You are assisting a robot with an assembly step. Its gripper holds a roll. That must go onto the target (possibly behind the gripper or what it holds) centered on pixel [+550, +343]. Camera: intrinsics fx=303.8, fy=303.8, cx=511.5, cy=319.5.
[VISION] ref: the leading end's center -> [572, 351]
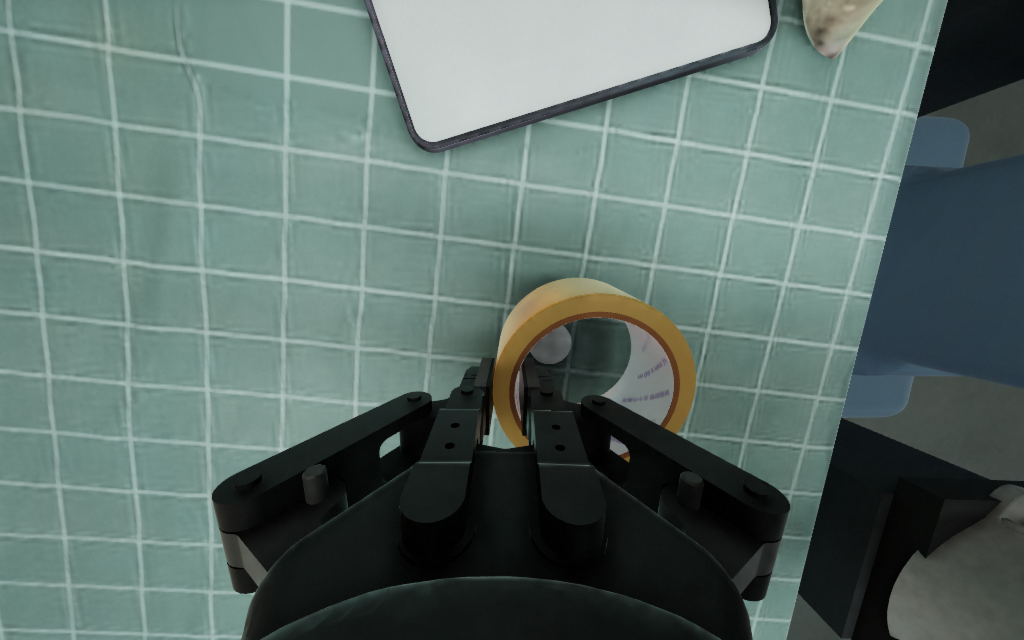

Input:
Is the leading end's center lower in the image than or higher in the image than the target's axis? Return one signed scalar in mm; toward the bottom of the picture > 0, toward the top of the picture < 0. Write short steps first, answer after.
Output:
Leading end at [572, 351], target at [550, 343]
Gap along the axis ≈ 6.8 mm
Pushed straight on, it lands at [570, 348]
Its miss has a component of 5.4 px toward the bottom of the picture
Scale that way ≈ 1.48 px/mm
Offset = 5.4 / 1.48 = 3.6 mm
Final answer: 3.6

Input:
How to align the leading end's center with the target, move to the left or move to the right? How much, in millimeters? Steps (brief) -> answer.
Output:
Leading end at [572, 351], target at [550, 343]
Gap along the axis ≈ 6.8 mm
Pushed straight on, it lands at [570, 348]
Its miss has a component of 19.4 px to the right
Scale that way ≈ 1.5 px/mm
Offset = 19.4 / 1.5 = 12.9 mm
Final answer: left, 12.9 mm

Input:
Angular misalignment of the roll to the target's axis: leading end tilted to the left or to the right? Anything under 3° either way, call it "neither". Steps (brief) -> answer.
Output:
Leading end at [572, 351]
50 mm back along its center line: [591, 389]
If it were straight, that would be at [599, 378]
The difference has a component of 7.6 px to the left
At about 2.06 px/mm, that's 7.6 / 2.06 = 3.7 mm
Its tail end leans asin(3.7 / 50) = 4° that way, so its leading end points to the right
Final answer: right

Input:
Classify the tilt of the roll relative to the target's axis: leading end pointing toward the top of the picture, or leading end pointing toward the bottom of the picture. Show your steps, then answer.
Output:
Leading end at [572, 351]
50 mm back along its center line: [591, 389]
If it were straight, that would be at [599, 378]
The difference has a component of 11.5 px toward the bottom of the picture
At about 2.01 px/mm, that's 11.5 / 2.01 = 5.7 mm
Its tail end leans asin(5.7 / 50) = 7° that way, so its leading end points toward the top of the picture
Final answer: up
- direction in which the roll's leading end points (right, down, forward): [0.01, -0.26, 0.96]
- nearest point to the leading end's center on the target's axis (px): [552, 346]
